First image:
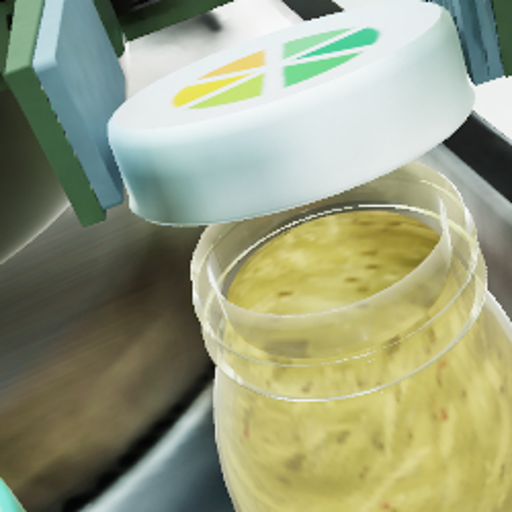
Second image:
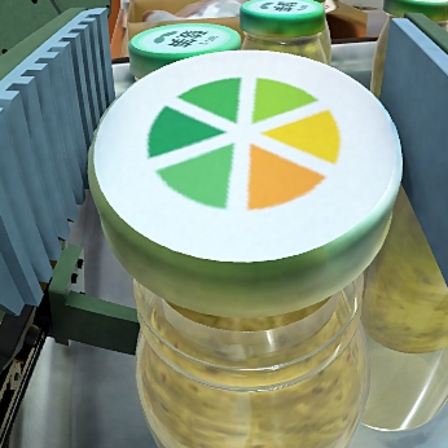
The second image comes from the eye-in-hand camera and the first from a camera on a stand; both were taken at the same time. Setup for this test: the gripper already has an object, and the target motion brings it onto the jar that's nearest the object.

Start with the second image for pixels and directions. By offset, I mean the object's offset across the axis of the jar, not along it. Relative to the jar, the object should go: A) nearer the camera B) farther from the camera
A

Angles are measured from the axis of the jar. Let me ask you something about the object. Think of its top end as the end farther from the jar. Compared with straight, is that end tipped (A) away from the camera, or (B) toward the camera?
B
